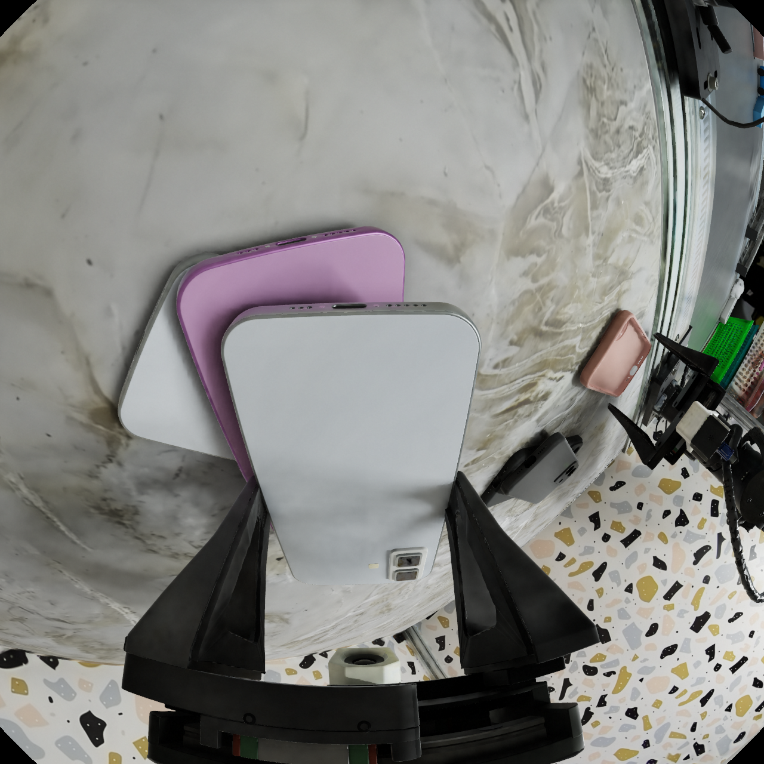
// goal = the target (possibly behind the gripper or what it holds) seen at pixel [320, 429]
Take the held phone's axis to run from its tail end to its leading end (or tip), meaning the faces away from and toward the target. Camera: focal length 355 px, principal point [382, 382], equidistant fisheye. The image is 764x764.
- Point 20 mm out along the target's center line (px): [340, 466]
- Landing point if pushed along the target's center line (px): [333, 446]

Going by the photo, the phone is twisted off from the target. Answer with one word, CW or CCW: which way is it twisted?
CW

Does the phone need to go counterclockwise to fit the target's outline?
Yes
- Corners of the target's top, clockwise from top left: [164, 278], [408, 225], [395, 492], [277, 540]

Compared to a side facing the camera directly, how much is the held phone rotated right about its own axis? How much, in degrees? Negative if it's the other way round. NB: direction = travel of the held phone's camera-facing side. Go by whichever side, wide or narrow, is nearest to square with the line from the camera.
-1
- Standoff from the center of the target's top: 23.3 mm

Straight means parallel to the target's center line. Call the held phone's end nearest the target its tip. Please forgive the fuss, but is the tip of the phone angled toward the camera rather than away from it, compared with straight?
No

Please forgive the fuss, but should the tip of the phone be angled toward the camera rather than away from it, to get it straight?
Yes

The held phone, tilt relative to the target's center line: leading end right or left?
Right

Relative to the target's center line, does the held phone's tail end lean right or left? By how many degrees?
Left, 21°
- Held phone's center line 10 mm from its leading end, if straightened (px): [368, 508]
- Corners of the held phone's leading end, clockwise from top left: [221, 307], [479, 301], [428, 569], [296, 573]
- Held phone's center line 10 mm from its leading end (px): [357, 508]
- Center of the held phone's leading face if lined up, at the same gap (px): [344, 473]

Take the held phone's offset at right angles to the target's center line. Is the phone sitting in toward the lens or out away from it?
out
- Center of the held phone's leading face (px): [357, 488]
